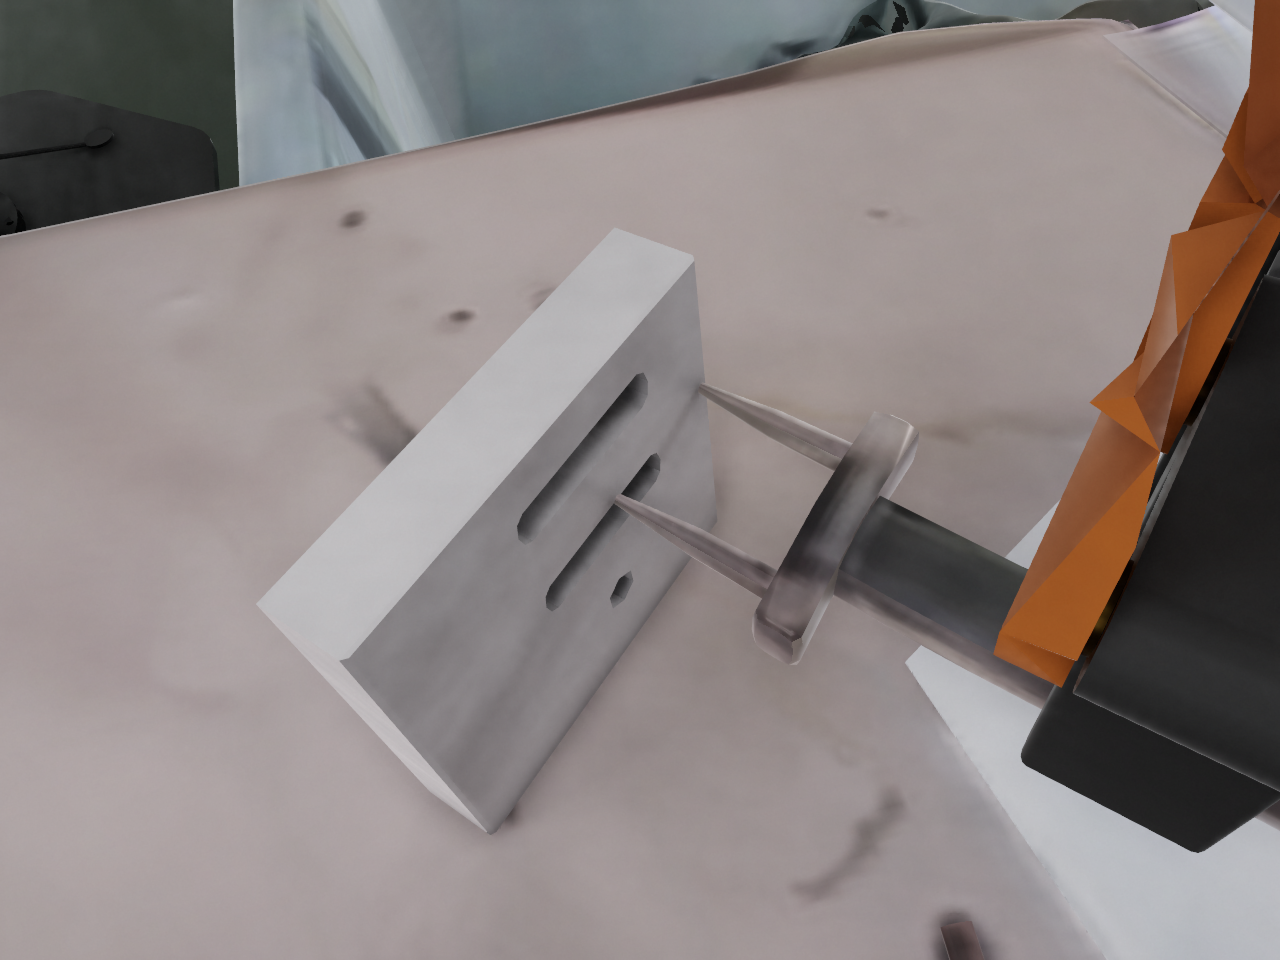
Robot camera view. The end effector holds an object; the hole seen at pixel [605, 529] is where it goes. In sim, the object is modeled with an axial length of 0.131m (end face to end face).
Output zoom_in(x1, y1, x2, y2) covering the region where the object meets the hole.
zoom_in(340, 110, 1130, 900)
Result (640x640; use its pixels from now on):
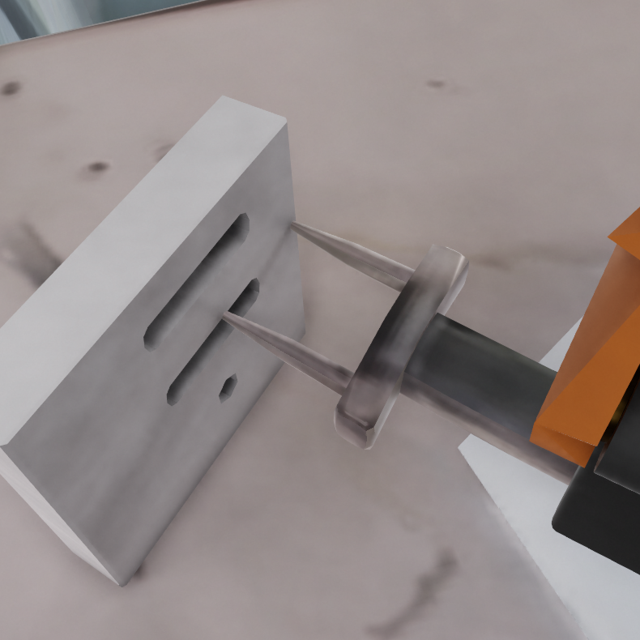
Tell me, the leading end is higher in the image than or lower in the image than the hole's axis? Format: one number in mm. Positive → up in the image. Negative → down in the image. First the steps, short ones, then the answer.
Leading end at (258, 267), hole at (215, 339)
Gap along the axis ≈ 0.3 mm
Pushed straight in, it lands at (257, 267)
Its miss has a component of 83.7 px up in the image
Scale that way ≈ 5.29 px/mm
Offset = 83.7 / 5.29 = 15.8 mm
Answer: +15.8
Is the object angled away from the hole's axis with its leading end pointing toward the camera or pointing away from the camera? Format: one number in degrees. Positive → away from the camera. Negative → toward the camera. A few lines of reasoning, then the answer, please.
Leading end at (258, 267)
50 mm back along its center line: (507, 393)
If it were straight, that would be at (512, 383)
The difference has a component of 1.8 px away from the camera
At about 0.52 px/mm, that's 1.8 / 0.52 = 3.5 mm
Its tail end leans asin(3.5 / 50) = 4° that way, so its leading end points toward the camera
Answer: -4
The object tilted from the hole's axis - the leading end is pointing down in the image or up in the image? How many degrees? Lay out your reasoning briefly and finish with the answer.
Leading end at (258, 267)
50 mm back along its center line: (507, 393)
If it were straight, that would be at (512, 383)
The difference has a component of 10.0 px down in the image
At about 6.01 px/mm, that's 10.0 / 6.01 = 1.7 mm
Its tail end leans asin(1.7 / 50) = 2° that way, so its leading end points up in the image
Answer: Up, 2°
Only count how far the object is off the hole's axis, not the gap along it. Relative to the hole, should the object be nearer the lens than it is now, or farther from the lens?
Nearer
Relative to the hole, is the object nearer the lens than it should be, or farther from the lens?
Farther
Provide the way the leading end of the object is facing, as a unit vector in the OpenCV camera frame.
[-0.83, -0.44, 0.34]
